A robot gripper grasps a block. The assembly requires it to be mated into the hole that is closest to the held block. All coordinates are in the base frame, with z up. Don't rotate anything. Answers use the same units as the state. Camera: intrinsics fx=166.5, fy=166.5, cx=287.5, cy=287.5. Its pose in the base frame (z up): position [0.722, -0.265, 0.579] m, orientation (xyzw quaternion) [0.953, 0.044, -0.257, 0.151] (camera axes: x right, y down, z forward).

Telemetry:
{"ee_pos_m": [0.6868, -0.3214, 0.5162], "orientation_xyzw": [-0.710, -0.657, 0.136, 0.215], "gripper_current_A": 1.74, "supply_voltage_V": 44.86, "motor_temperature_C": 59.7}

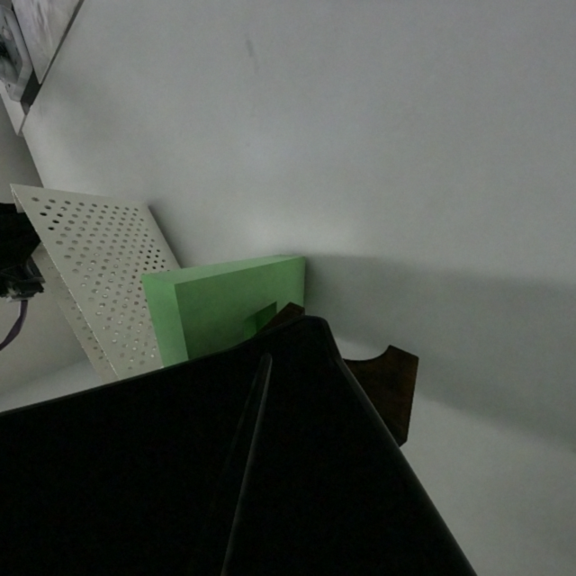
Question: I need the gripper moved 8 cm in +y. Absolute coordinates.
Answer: [0.6868, -0.2414, 0.5162]
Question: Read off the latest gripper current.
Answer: 1.74 A
